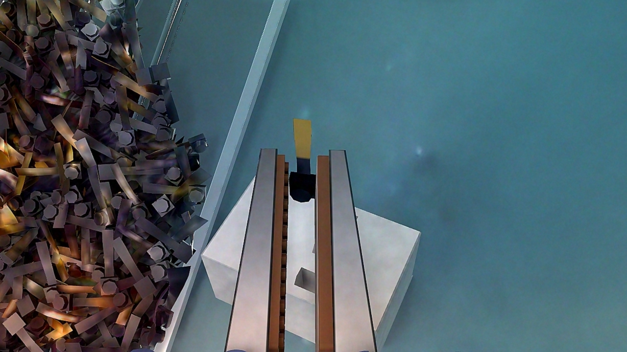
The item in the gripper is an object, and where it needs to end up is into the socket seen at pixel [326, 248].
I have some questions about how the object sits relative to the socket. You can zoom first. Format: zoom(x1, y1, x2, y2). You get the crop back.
zoom(180, 150, 380, 350)
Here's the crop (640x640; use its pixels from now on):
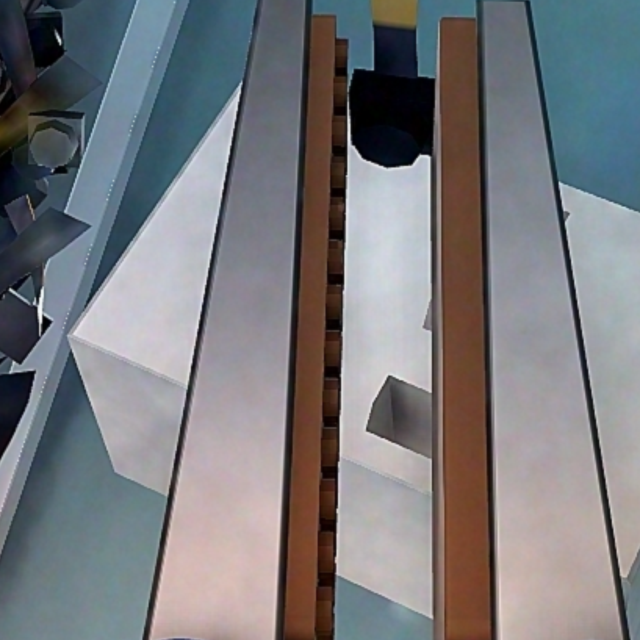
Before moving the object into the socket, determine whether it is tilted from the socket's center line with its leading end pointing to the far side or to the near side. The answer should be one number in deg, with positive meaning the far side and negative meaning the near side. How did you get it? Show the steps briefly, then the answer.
If it were straight, the object would be seen about 36° from end-on
It's seen about 38° from end-on
Its rear end leans 38 - 36 = 2° to the far side, so its leading end points to the near side
Answer: -2
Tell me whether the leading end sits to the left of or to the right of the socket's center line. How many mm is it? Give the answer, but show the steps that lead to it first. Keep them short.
Leading end at (392, 149), socket at (468, 316)
Gap along the axis ≈ 32.5 mm
Pushed straight in, it lands at (406, 335)
Its miss has a component of 63.3 px left
Scale that way ≈ 9.75 px/mm
Offset = 63.3 / 9.75 = 6.5 mm
Answer: 6.5 mm left
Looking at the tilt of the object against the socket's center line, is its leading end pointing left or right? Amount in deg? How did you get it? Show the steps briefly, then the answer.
Leading end at (392, 149)
10 mm back along its center line: (390, 77)
If it were straight, that would be at (387, 80)
The difference has a component of 2.6 px right
At about 11.85 px/mm, that's 2.6 / 11.85 = 0.2 mm
Its rear end leans asin(0.2 / 10) = 1° that way, so its leading end points left
Answer: 1° left
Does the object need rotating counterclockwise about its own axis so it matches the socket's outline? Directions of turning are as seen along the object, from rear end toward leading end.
no
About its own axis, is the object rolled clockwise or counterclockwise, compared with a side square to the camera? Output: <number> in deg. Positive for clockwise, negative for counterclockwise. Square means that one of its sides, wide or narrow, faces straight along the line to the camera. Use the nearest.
12
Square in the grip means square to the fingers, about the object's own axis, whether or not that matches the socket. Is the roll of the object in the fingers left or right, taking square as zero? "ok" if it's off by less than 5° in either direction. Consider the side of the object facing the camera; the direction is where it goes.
left
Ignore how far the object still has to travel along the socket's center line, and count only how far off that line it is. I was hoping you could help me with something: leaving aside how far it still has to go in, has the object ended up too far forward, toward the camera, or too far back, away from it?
forward
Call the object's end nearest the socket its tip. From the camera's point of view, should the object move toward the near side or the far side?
Toward the far side.
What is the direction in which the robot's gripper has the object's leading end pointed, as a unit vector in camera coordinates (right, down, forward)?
[0.01, 0.64, 0.77]
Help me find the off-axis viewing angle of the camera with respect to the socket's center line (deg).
31
